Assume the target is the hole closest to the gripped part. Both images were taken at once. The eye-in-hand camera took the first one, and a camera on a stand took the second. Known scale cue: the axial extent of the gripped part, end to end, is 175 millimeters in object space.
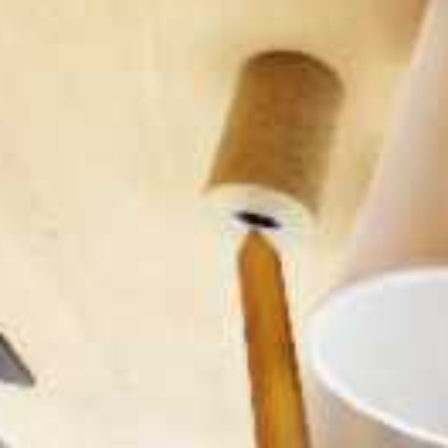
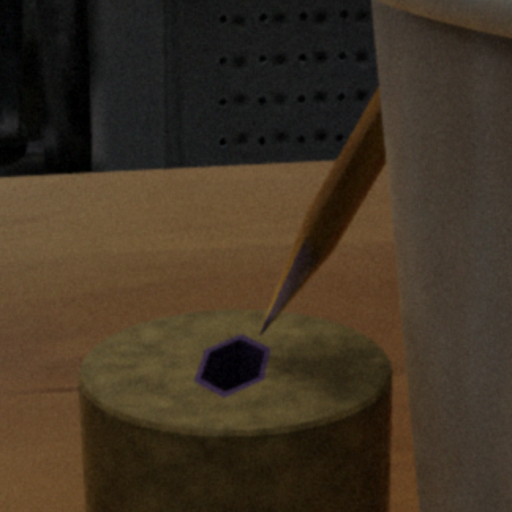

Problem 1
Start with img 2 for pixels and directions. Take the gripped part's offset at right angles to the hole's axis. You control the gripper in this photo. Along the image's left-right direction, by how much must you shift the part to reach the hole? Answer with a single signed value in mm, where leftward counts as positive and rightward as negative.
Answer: +3.0 mm

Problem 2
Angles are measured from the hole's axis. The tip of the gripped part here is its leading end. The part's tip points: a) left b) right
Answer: a

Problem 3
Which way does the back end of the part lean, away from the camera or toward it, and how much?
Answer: Toward the camera, 17 degrees.
